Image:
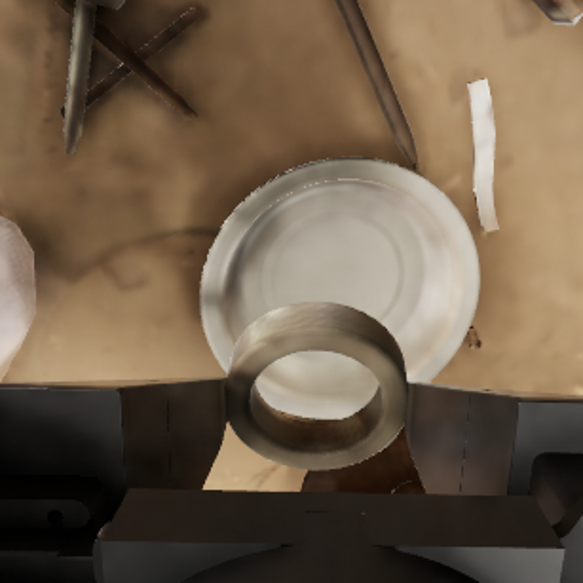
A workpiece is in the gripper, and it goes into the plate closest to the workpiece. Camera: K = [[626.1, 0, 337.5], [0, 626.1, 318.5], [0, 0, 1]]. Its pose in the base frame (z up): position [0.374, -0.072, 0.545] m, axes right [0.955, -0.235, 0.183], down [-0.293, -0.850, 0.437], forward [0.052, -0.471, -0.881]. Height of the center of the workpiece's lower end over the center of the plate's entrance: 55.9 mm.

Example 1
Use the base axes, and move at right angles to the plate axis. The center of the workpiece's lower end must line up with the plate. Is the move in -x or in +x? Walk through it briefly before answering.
Move right ≈ 16.7 mm, along [1.00, 0.08, 0.00]
Move away from the camera ≈ 10.5 mm, along [0.08, -1.00, 0.00]
x: 16.7 × 1.0 + 10.5 × 0.08 = 17.5 mm
Answer: +x
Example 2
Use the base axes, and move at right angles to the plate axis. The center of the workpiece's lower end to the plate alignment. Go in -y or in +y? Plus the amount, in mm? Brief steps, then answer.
Move right ≈ 16.7 mm, along [1.00, 0.08, 0.00]
Move away from the camera ≈ 10.5 mm, along [0.08, -1.00, 0.00]
y: 16.7 × 0.08 + 10.5 × -1.0 = -9.2 mm
Answer: -y, 9.2 mm
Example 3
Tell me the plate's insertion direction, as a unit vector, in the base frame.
[0.00, 0.00, -1.00]
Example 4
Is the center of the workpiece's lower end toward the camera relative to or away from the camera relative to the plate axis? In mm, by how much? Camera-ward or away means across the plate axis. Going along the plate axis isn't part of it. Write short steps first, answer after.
Leading end at (317, 374), plate at (345, 302)
Gap along the axis ≈ 55.9 mm
Pushed straight in, it lands at (293, 294)
Its miss has a component of 25.9 px toward the camera
Scale that way ≈ 2.47 px/mm
Offset = 25.9 / 2.47 = 10.5 mm
Answer: toward, 10.5 mm
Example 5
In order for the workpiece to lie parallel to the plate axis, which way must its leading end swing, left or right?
left
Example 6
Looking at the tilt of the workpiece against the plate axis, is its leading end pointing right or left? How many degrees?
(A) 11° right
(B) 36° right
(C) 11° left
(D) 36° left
A
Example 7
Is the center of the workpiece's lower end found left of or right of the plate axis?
left
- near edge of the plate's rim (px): (300, 178)
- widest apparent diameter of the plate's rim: 265 px
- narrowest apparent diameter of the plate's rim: 236 px
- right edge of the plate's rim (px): (468, 254)
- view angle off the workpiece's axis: 39°
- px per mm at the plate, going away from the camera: 2.4
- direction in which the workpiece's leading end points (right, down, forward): [-0.02, -0.55, 0.83]
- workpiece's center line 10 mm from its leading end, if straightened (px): (323, 393)
